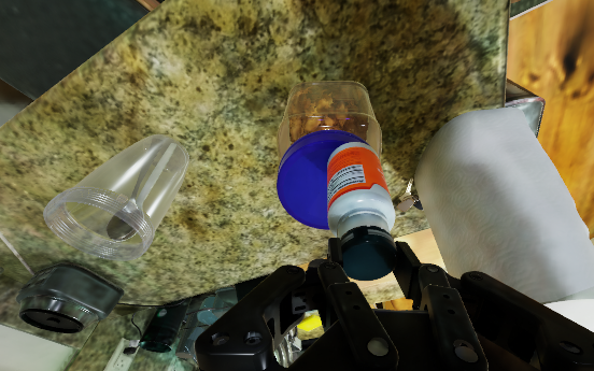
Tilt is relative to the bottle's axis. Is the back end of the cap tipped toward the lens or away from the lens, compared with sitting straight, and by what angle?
Toward the lens, 4°
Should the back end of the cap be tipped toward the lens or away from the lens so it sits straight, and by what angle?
Away from the lens, 4°
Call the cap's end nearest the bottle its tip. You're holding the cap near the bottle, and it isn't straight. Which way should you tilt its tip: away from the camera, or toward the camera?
toward
